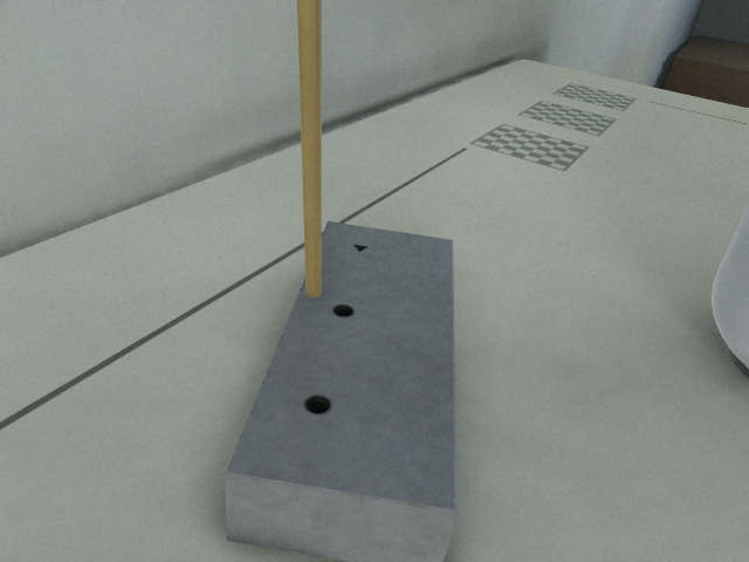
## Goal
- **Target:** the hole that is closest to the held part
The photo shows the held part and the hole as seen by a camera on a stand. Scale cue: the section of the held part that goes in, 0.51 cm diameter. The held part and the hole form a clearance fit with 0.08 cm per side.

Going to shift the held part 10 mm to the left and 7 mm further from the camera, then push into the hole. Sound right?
Not yet. That move goes the wrong way. Tilt the held part's tail end 3° to the right and 8° further from the camera, pivoting on its leading end. Move the held part 10 mm to the right and 7 mm further from the camera. Then guide it straight in.
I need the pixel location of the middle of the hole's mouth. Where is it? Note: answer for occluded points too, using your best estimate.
(343, 310)
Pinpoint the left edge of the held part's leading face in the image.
(305, 293)
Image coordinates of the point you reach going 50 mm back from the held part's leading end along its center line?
(311, 149)
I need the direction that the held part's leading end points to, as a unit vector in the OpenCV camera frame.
[-0.05, 0.77, 0.64]
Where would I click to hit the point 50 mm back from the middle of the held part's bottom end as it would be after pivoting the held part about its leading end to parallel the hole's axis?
(324, 140)
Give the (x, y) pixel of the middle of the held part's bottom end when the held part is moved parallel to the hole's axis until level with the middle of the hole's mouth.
(311, 320)
